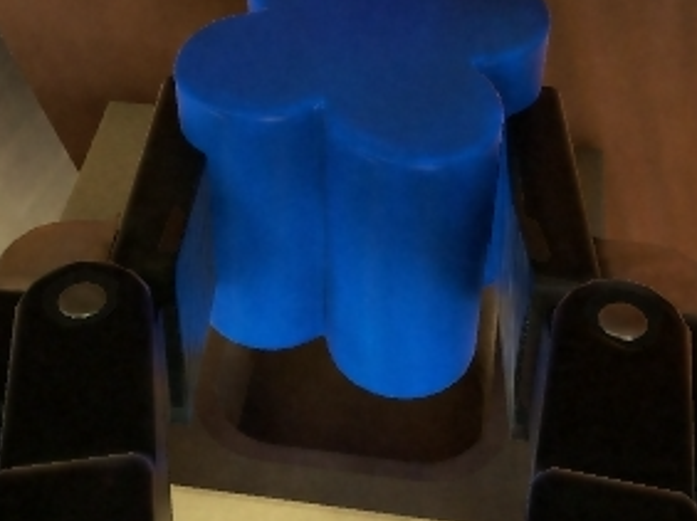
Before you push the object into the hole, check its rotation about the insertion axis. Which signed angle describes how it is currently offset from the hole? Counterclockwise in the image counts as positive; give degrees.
-15°
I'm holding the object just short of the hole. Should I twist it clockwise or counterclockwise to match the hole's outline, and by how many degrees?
Counterclockwise, 15 degrees.
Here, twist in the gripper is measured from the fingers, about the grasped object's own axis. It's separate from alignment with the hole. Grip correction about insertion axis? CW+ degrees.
-21°
